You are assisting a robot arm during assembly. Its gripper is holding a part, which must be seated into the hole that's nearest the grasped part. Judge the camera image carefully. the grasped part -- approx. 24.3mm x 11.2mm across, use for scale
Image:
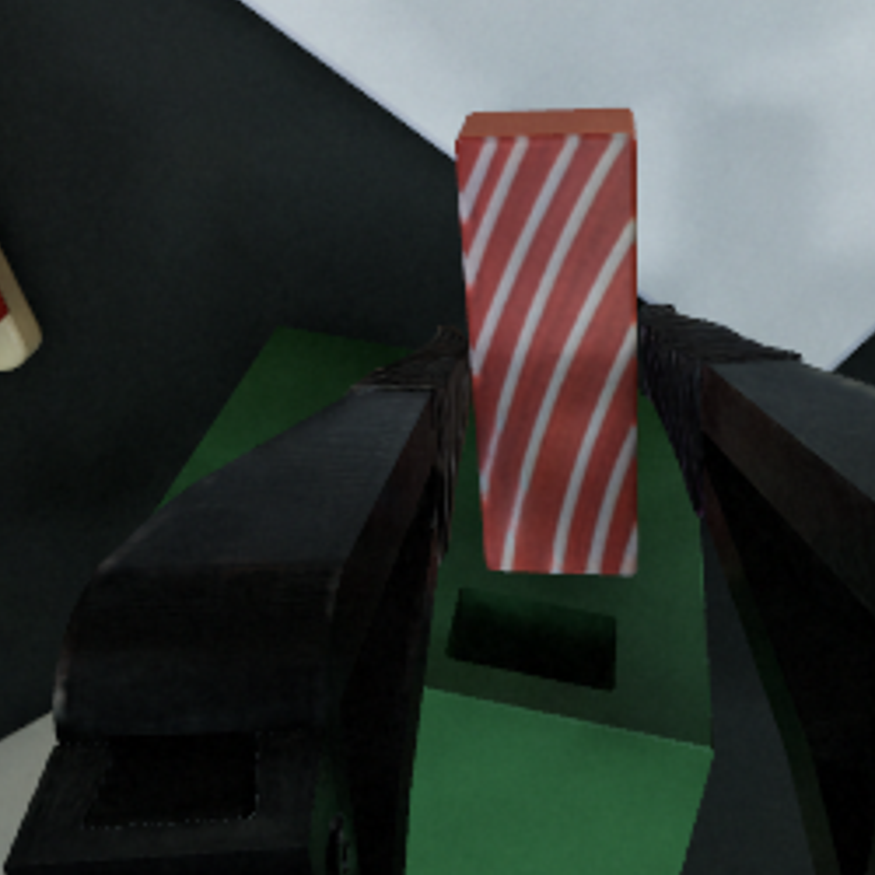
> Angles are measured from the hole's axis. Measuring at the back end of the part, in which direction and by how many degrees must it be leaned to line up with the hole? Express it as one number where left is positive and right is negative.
-10°
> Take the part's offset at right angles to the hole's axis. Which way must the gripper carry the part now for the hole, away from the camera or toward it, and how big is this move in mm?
Toward the camera, 4 mm.
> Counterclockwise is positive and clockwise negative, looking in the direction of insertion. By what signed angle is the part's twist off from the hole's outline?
+2°
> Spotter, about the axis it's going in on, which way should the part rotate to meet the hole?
Clockwise
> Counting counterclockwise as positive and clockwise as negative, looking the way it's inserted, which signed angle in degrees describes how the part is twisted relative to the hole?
2°
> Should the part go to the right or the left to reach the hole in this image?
The left
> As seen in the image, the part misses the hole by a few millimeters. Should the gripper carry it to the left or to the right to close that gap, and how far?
To the left, 2 mm
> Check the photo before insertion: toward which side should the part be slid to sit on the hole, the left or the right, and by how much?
The left, 2 mm
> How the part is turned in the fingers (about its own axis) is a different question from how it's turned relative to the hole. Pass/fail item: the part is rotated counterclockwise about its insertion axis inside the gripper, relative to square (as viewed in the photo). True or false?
False
